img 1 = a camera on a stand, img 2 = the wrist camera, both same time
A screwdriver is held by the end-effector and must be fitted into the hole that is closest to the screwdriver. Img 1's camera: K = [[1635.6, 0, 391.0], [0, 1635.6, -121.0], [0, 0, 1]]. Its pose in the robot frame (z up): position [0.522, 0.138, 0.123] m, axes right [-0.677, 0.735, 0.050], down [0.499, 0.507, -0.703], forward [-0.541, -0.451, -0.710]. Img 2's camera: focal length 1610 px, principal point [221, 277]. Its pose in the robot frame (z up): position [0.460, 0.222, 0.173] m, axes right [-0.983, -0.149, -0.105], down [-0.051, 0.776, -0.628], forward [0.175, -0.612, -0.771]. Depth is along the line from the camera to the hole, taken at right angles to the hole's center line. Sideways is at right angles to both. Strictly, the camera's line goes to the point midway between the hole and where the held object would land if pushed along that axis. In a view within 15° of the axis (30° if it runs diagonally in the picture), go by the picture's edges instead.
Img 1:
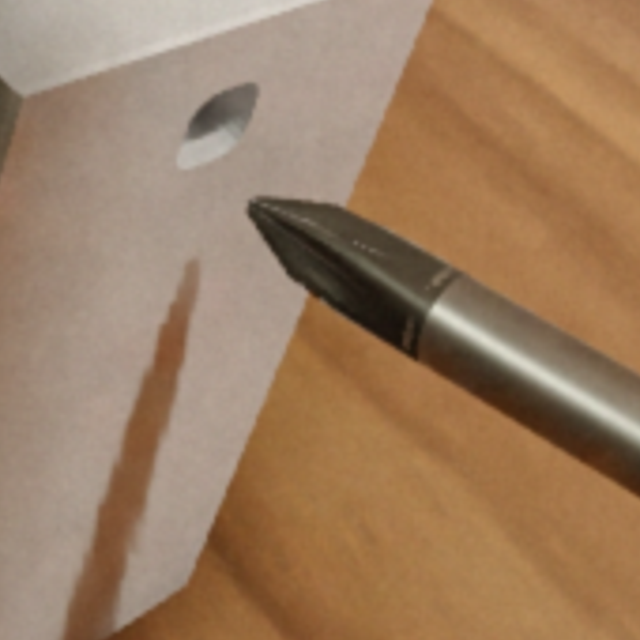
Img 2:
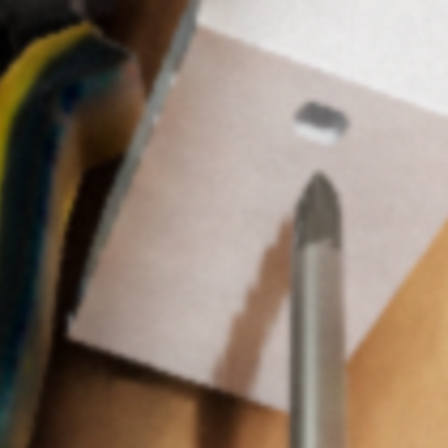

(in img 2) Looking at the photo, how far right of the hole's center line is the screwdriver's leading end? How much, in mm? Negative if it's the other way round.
1
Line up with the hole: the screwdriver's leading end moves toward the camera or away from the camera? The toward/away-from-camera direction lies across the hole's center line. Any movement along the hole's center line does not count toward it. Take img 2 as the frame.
Toward
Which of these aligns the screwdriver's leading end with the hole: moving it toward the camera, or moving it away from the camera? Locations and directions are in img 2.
Toward
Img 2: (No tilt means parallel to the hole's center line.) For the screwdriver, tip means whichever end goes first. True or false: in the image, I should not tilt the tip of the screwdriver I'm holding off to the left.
True
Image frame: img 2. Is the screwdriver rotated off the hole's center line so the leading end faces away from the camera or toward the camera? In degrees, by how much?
8° away
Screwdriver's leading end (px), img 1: [251, 204]
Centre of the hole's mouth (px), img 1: [218, 125]
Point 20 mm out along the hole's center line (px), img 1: [450, 336]
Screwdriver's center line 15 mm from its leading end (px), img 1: [444, 319]
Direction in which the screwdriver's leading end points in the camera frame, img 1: [-0.81, -0.37, 0.46]
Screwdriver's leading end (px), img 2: [317, 173]
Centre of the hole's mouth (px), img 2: [320, 123]
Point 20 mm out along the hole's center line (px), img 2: [292, 255]
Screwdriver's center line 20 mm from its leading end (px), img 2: [317, 295]
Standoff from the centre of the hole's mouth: 3 mm
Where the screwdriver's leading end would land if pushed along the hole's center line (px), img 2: [321, 154]
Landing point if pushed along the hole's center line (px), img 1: [219, 174]
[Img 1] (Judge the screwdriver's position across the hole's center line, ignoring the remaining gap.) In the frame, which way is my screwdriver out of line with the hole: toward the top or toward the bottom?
bottom
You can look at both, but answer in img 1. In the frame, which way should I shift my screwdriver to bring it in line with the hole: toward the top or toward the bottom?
top
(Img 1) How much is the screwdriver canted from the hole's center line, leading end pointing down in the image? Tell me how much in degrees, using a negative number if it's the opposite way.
11
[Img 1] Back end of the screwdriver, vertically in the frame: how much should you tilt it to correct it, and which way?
11°, down
